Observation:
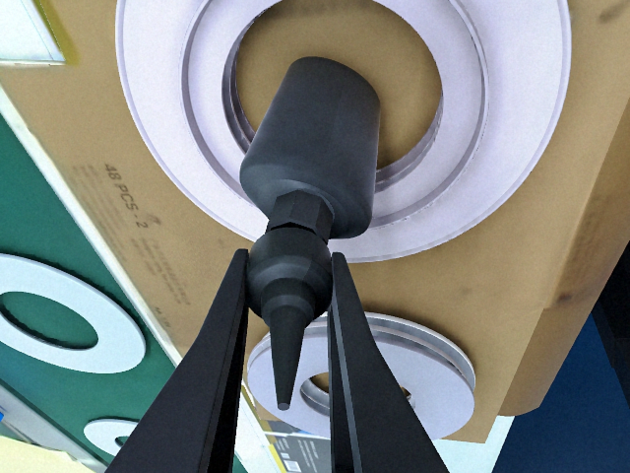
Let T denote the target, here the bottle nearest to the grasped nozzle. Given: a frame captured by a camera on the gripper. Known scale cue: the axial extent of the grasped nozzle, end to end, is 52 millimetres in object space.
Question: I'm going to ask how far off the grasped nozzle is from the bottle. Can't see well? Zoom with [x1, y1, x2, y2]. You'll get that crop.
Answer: [130, 163, 440, 473]
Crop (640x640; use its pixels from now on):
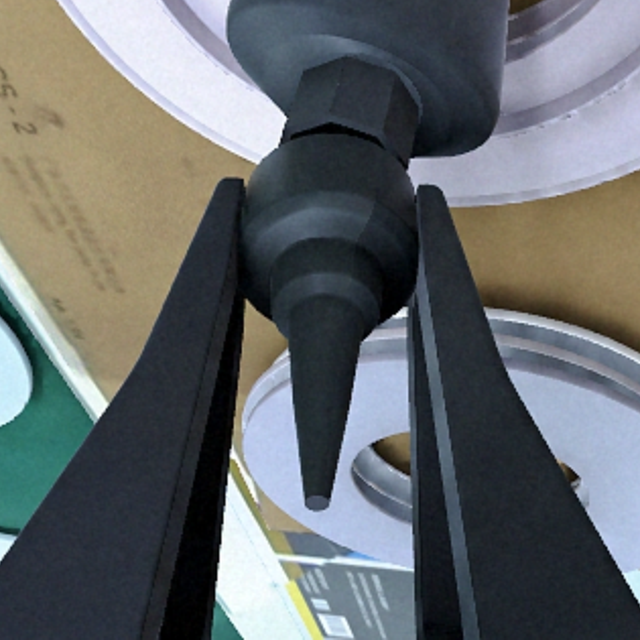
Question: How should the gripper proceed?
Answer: Swing the grasped nozzle's rear end 7 degrees left and 14 degrees farther from the camera, pivoting on its leading end. Shift the grasped nozzle 4.4 mm closer to the camera. Then slide it straight on.
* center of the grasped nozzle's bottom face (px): (330, 205)
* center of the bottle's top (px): (339, 166)
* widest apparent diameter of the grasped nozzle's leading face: 172 px
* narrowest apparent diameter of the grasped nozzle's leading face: 138 px
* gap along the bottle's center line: 4.2 mm
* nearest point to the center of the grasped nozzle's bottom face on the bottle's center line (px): (334, 185)
